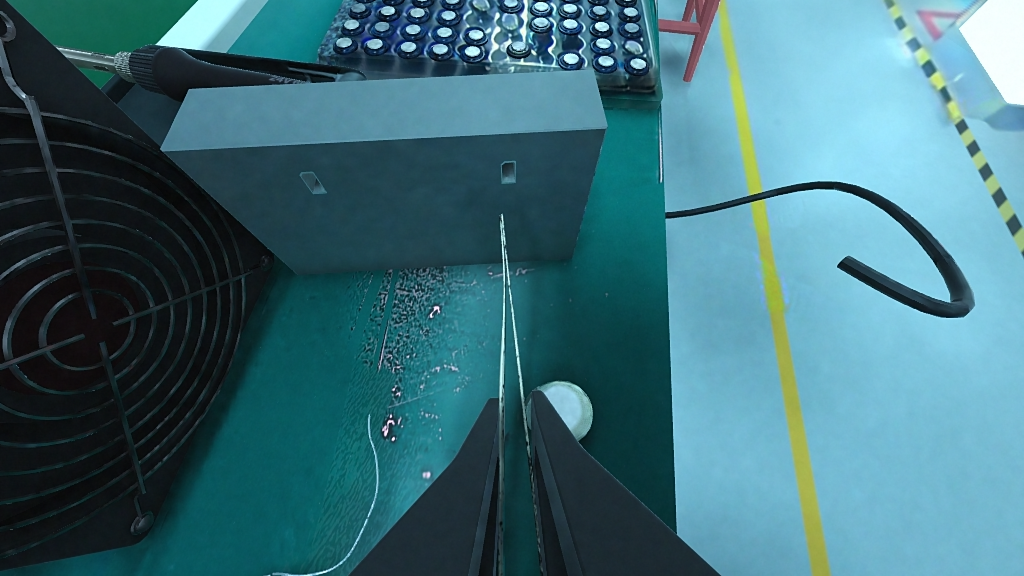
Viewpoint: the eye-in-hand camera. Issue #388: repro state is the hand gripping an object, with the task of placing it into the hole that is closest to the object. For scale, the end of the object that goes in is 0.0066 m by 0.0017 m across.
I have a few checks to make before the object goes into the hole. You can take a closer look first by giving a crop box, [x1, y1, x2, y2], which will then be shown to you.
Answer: [390, 140, 610, 360]
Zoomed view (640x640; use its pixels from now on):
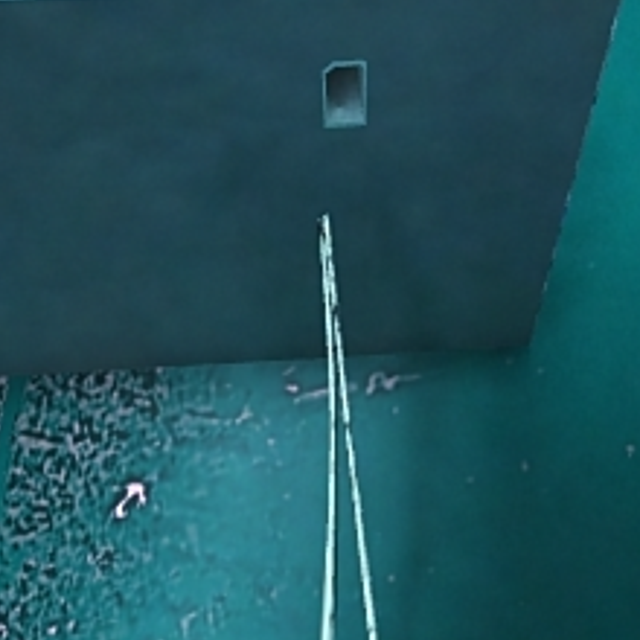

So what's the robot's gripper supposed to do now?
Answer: Tilt the object's back end 16 deg toward the viewer, pivoting on its leading end. Roll it 2 deg clockwise, as seen from its back end. Move the object 0.3 cm to the right. Then push it straight in.

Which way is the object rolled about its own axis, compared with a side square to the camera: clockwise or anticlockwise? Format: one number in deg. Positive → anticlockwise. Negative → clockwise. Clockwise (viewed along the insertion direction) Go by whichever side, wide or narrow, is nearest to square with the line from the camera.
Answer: 2

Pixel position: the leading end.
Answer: x=324, y=224

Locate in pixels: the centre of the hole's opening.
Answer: x=344, y=95

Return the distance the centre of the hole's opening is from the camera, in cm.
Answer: 13.6 cm

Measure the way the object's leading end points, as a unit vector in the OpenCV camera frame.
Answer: [-0.06, -0.98, 0.17]

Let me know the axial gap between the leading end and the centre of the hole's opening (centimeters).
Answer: 1.9 cm

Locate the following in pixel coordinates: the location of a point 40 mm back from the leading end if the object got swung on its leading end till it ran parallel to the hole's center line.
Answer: x=346, y=566

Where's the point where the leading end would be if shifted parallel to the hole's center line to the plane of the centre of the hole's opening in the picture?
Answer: x=315, y=94
